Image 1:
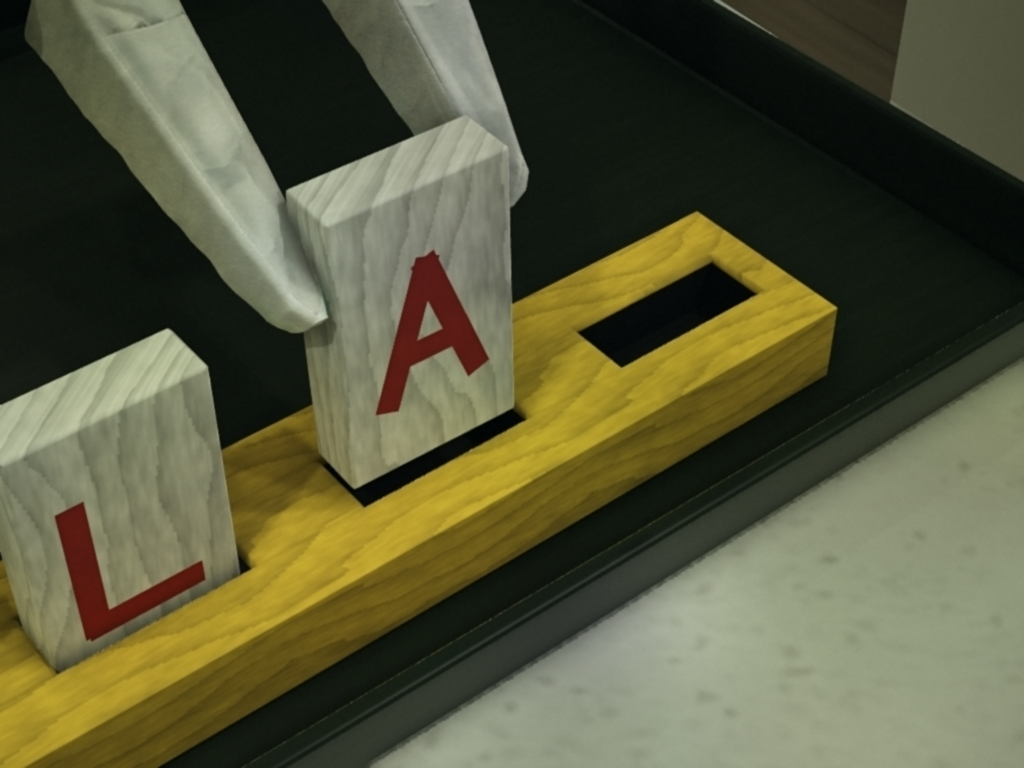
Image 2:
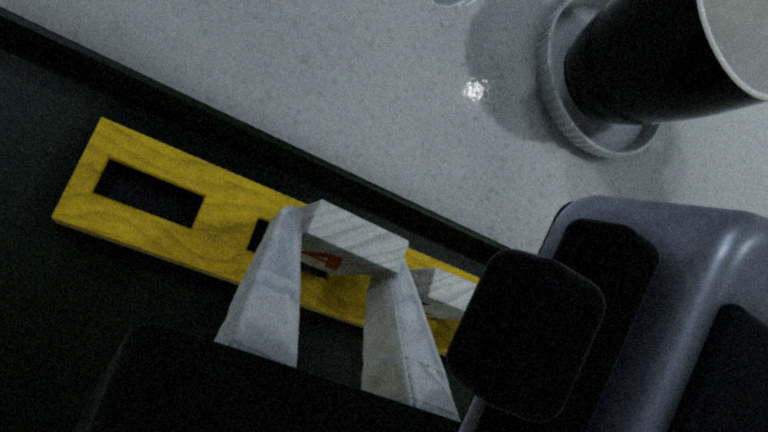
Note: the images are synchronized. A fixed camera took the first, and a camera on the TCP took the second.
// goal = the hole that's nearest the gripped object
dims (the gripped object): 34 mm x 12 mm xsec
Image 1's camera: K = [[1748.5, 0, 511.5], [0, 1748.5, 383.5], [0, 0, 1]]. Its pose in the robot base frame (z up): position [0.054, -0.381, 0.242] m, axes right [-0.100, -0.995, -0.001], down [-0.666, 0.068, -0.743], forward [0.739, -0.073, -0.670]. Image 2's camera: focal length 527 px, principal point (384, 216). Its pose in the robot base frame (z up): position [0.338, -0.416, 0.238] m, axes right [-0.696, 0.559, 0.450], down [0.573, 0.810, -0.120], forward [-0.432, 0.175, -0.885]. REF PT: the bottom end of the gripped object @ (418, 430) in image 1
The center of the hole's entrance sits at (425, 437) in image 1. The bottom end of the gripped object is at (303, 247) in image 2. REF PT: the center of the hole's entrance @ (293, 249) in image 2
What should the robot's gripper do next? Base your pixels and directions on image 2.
Move the gripped object 2.9 mm to the near side. Then slide it straight in.
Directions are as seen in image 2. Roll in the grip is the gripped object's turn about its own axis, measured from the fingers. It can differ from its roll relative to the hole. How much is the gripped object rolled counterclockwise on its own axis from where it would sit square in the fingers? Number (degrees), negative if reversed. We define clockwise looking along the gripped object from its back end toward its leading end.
0
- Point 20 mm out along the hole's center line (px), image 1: (421, 352)
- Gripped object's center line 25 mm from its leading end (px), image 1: (409, 321)
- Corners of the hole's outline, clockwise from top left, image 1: (317, 460), (481, 374), (530, 416), (363, 506)
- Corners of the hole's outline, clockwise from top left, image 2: (258, 216), (337, 248), (326, 280), (245, 250)
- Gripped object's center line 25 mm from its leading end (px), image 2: (325, 243)
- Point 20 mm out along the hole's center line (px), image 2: (309, 245)
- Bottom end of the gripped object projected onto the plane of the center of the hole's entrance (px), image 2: (300, 247)
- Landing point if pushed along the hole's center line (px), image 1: (418, 448)
